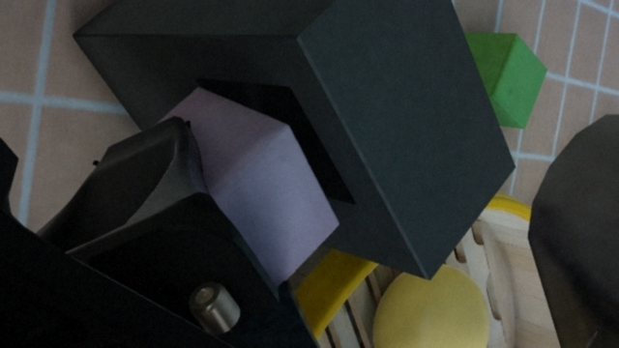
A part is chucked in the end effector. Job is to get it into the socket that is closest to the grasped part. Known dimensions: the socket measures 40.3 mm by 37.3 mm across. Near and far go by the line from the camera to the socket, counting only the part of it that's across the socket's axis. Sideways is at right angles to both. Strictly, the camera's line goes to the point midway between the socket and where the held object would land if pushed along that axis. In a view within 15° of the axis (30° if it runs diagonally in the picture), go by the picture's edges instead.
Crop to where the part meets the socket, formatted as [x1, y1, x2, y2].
[160, 20, 440, 300]
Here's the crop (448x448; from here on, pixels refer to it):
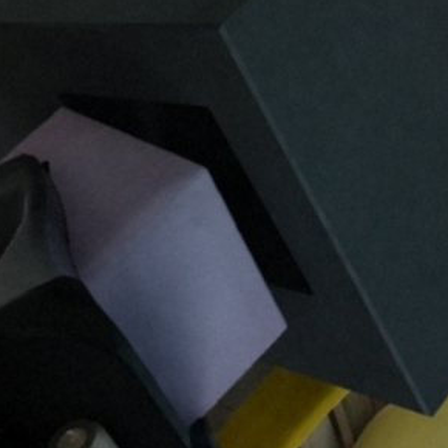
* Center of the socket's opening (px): (180, 191)
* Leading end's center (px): (175, 212)
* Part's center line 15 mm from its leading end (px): (110, 275)
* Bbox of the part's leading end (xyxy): [60, 103, 293, 324]
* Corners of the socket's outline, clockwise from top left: (53, 92), (207, 105), (315, 296), (160, 256)
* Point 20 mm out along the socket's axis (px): (97, 276)
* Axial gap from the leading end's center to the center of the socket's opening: 2.2 mm
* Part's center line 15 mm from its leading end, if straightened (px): (113, 276)
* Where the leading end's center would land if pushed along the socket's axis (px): (184, 203)
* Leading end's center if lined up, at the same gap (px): (171, 200)

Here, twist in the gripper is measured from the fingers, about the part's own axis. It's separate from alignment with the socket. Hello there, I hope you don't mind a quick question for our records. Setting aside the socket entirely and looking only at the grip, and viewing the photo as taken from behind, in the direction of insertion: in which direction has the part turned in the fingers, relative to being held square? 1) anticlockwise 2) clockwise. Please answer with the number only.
2

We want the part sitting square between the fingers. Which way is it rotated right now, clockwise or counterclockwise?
Right now it's rotated clockwise, by 4.8°.

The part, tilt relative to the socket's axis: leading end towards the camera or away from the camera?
Towards

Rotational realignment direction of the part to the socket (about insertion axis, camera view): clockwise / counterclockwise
counterclockwise

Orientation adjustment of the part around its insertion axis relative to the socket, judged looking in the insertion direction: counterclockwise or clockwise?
counterclockwise

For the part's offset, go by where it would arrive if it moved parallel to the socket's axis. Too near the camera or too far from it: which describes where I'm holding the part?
Too far from it.

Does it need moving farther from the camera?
No.

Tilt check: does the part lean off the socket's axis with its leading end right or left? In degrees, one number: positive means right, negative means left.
+1.5

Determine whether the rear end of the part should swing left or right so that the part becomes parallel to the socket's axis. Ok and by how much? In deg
Right, 1.5 degrees
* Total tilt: 4.4 degrees
